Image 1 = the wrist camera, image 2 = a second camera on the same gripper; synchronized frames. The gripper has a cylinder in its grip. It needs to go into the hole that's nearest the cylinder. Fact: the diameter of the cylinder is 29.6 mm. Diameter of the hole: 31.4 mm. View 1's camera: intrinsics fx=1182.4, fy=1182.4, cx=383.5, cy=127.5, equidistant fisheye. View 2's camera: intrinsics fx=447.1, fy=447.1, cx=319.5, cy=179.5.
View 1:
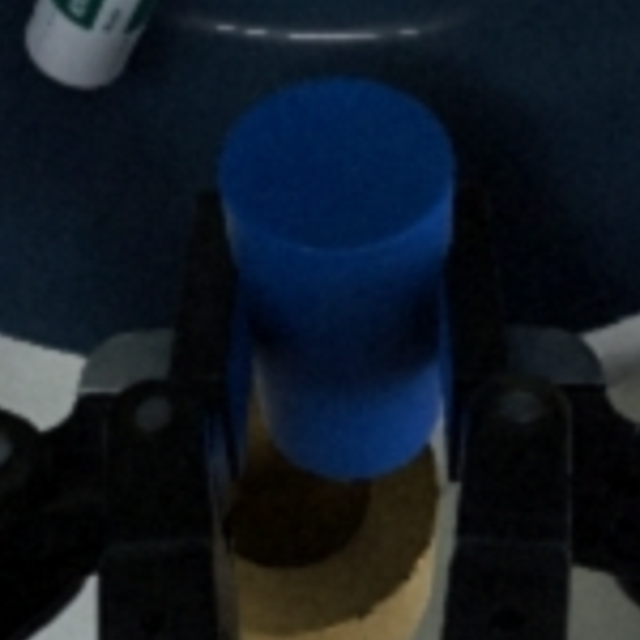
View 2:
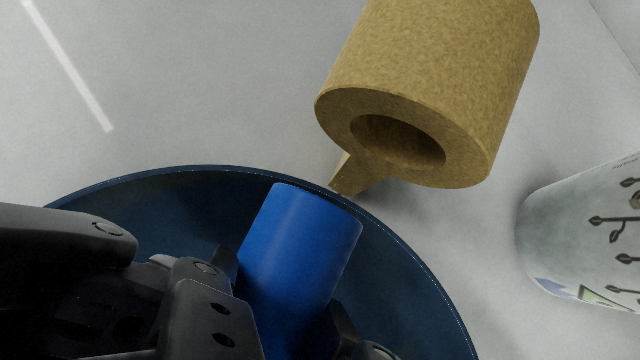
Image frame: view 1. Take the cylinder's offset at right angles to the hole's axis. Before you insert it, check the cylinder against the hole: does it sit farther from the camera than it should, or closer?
Farther
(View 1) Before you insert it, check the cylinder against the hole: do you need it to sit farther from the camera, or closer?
Closer
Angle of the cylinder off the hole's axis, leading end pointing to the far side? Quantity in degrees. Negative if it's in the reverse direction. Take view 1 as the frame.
-4.1
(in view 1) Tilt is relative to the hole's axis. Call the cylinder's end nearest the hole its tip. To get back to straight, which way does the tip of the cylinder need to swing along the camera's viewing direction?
Away from the camera
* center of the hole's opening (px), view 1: (285, 489)
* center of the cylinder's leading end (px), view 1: (351, 401)
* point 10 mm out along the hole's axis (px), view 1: (281, 468)
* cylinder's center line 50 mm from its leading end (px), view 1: (338, 211)
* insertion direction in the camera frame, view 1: [0.00, 0.63, 0.78]
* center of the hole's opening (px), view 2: (396, 144)
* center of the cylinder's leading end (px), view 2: (318, 205)
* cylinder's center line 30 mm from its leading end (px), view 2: (272, 299)
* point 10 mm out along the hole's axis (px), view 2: (384, 171)
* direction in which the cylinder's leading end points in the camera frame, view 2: [0.43, -0.88, 0.21]
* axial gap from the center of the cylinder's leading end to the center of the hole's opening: 27.7 mm
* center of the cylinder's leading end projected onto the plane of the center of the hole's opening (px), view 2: (355, 128)
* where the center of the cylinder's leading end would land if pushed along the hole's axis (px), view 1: (355, 465)
